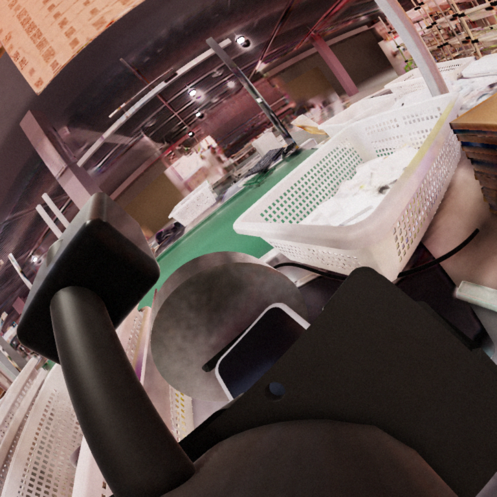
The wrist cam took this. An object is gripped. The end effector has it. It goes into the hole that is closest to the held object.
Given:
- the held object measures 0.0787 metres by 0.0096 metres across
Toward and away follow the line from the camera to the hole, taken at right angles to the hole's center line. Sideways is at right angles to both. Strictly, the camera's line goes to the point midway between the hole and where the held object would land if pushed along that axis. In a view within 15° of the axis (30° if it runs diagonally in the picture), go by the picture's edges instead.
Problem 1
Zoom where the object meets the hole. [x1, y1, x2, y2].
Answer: [150, 230, 320, 400]
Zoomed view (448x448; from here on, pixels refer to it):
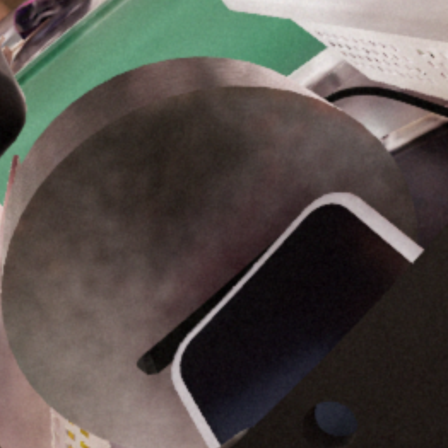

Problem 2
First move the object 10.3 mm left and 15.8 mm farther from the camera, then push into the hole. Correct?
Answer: No. Swing the object's tail end 4 degrees left and 9 degrees closer to the camera, pivoting on its leading end. Twist it 6 degrees clockwise, as seen from its tail end. Then make that move, and guide it straight in.
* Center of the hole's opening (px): (227, 299)
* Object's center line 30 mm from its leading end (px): (301, 338)
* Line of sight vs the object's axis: 46 degrees
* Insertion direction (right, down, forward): [-0.33, -0.19, 0.92]
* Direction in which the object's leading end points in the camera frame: [-0.45, -0.29, 0.84]
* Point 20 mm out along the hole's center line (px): (245, 332)
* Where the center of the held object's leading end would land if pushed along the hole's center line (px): (234, 250)
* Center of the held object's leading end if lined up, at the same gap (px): (243, 328)
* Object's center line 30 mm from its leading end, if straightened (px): (288, 332)
